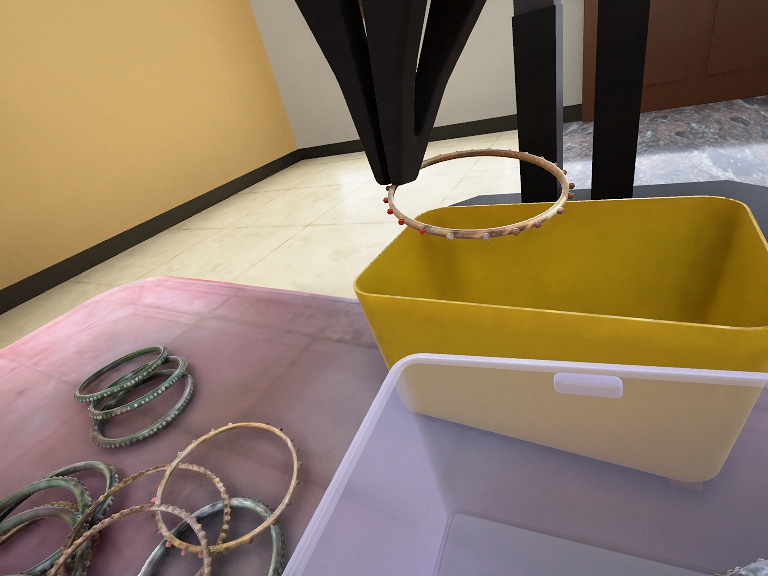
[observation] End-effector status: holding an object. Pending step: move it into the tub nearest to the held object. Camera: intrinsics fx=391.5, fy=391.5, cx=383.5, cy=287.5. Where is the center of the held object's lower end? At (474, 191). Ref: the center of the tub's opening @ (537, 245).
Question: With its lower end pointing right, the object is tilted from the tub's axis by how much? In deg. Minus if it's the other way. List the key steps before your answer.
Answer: Lower end at (474, 191)
10 mm back along its center line: (474, 160)
If it were straight, that would be at (470, 159)
The difference has a component of 4.1 px right
At about 3.4 px/mm, that's 4.1 / 3.4 = 1.2 mm
Its top leans asin(1.2 / 10) = 7° that way, so its lower end points left
=> -7
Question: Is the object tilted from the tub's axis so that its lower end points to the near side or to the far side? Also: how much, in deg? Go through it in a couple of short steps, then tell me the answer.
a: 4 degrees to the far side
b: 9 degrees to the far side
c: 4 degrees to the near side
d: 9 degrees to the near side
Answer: Lower end at (474, 191)
10 mm back along its center line: (474, 160)
If it were straight, that would be at (470, 159)
The difference has a component of 1.4 px to the near side
At about 0.9 px/mm, that's 1.4 / 0.9 = 1.6 mm
Its top leans asin(1.6 / 10) = 9° that way, so its lower end points to the far side
=> b
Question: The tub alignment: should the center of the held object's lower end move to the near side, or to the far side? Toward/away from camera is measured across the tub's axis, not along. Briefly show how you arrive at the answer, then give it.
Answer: Lower end at (474, 191), tub at (537, 245)
Gap along the axis ≈ 29.2 mm
Pushed straight in, it lands at (483, 270)
Its miss has a component of 19.4 px to the near side
Scale that way ≈ 1.31 px/mm
Offset = 19.4 / 1.31 = 14.8 mm
=> far side
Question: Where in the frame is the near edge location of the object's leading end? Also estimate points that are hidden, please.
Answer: (469, 243)
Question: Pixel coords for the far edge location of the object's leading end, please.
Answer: (477, 153)
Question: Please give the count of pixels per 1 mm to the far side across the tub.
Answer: 1.2
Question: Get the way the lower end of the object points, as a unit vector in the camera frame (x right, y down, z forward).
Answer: [0.14, 0.75, 0.64]
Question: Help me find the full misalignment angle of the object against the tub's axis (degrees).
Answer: 11 degrees
